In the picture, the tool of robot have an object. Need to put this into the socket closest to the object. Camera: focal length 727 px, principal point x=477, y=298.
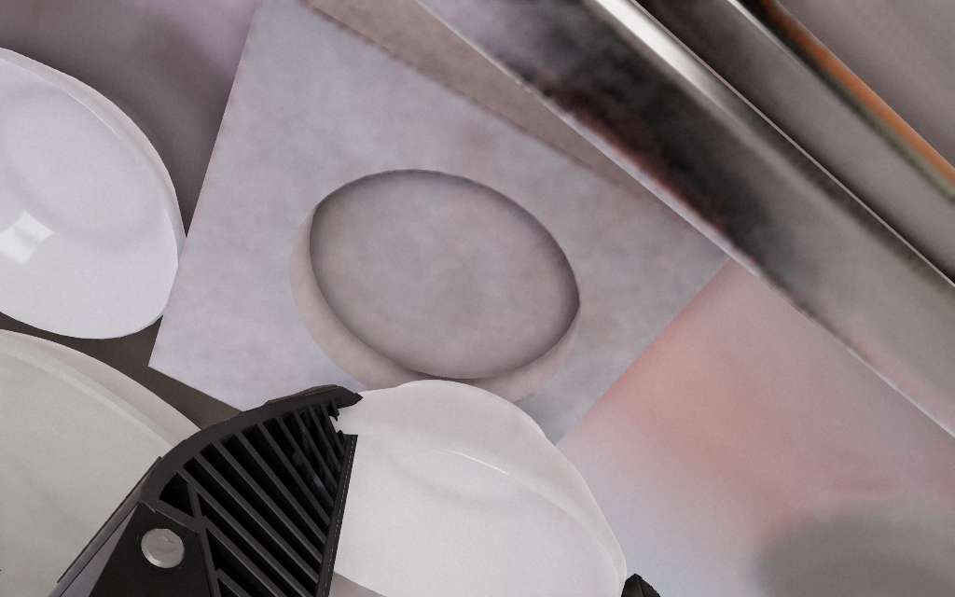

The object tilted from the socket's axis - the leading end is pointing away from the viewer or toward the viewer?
toward

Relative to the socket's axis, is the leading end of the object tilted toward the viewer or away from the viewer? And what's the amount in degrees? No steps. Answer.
12° toward

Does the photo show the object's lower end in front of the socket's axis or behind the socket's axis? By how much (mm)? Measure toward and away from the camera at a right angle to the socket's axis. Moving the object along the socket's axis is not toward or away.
22.7 mm behind

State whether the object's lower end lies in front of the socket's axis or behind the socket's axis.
behind

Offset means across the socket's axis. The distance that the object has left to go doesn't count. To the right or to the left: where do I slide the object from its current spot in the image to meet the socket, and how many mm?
To the left, 13.9 mm

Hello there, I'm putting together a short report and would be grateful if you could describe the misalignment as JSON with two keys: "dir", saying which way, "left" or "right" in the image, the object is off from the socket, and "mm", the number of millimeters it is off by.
{"dir": "right", "mm": 13.9}

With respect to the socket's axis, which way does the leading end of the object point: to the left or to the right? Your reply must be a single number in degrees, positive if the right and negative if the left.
3

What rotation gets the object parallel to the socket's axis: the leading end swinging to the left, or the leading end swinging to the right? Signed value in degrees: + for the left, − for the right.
3
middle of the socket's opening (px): x=431, y=304
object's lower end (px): x=463, y=434
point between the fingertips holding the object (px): x=438, y=491
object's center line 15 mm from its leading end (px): x=441, y=500
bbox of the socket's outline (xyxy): [290, 170, 579, 411]
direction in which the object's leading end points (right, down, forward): [0.26, -0.71, 0.65]
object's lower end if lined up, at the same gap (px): x=420, y=333
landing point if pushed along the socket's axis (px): x=471, y=404
